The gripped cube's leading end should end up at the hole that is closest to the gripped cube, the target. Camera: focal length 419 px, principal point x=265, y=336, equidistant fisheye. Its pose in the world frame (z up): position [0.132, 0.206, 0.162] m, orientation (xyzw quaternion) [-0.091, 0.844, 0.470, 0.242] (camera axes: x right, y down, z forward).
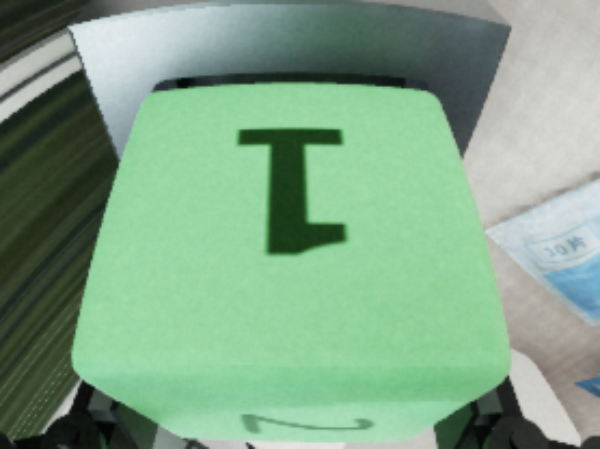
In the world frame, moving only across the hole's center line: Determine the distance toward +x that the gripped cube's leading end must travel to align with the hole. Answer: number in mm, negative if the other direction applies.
-0.1

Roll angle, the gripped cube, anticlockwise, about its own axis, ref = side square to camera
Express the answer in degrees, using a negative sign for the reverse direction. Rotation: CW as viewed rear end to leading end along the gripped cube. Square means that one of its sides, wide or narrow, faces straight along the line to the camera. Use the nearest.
-1

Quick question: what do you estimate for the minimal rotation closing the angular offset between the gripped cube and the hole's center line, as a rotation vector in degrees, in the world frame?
[2, -1, 1]

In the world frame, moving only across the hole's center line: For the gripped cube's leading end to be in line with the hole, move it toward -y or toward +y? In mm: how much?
3.1 mm +y

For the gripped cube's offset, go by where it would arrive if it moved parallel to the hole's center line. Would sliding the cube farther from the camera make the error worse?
No

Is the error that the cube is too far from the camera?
No

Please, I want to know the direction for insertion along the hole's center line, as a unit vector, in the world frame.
[0.47, -0.15, -0.87]

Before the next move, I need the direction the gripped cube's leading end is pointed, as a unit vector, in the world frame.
[0.45, -0.19, -0.87]

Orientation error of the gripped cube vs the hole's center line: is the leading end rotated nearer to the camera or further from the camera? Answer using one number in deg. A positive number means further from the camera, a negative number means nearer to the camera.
-2
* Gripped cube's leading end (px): x=295, y=178
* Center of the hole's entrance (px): x=295, y=174
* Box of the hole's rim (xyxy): [148, 81, 442, 245]
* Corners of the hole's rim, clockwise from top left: x=148, y=81, x=442, y=82, x=391, y=245, x=195, y=245
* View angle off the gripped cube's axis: 47°
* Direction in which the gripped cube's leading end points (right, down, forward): [0.03, -0.93, 0.37]
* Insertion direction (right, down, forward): [0.01, -0.91, 0.41]
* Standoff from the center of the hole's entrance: 5.1 mm
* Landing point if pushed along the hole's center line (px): x=294, y=166
